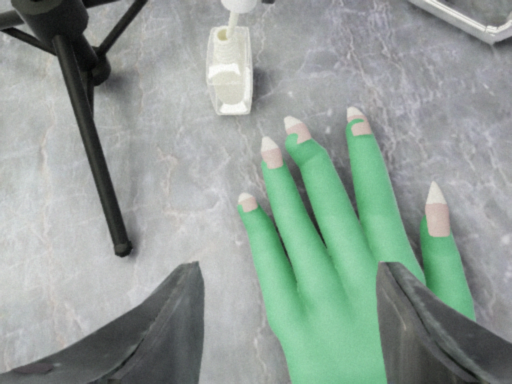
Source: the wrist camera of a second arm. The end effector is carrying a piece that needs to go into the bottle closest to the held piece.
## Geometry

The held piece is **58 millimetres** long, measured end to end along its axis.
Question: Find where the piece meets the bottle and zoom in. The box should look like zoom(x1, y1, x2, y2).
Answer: zoom(160, 0, 260, 100)
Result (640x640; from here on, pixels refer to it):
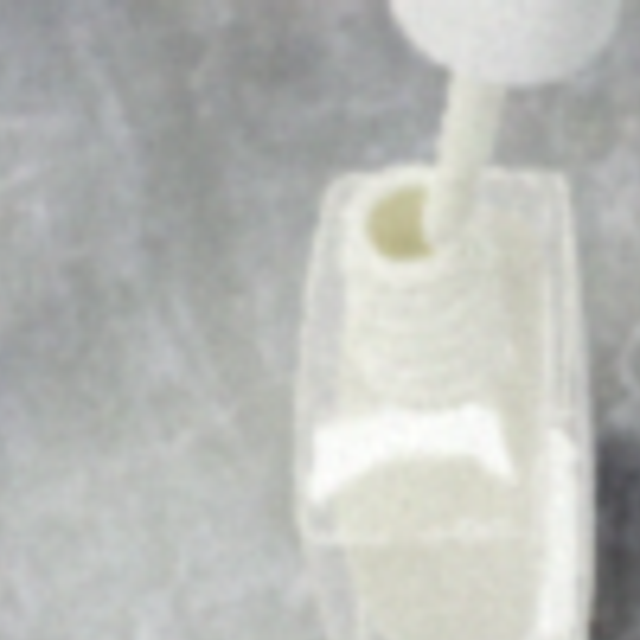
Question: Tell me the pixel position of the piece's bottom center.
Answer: (443, 239)
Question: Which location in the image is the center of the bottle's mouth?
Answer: (410, 221)
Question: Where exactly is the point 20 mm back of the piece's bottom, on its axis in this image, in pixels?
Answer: (485, 60)
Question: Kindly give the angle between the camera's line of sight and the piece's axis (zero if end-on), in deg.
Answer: 37°
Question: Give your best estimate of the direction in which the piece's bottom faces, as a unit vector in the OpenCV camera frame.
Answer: [-0.19, 0.34, 0.92]
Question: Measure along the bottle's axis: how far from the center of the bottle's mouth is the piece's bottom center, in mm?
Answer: 1.7 mm
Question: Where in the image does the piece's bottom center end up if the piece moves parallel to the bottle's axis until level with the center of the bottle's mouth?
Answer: (446, 254)
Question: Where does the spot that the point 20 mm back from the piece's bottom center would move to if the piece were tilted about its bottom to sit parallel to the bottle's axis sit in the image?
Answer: (401, 50)
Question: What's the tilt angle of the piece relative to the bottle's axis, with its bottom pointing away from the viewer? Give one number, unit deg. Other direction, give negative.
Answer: 5
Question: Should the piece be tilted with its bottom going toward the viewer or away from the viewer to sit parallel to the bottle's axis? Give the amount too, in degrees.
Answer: Toward, 5°
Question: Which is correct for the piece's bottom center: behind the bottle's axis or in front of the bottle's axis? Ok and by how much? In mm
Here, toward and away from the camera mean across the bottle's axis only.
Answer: In front, 3.6 mm
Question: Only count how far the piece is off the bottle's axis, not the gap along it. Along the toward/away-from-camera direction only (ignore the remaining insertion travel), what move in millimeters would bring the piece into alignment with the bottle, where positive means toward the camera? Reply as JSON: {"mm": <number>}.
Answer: {"mm": -3.6}
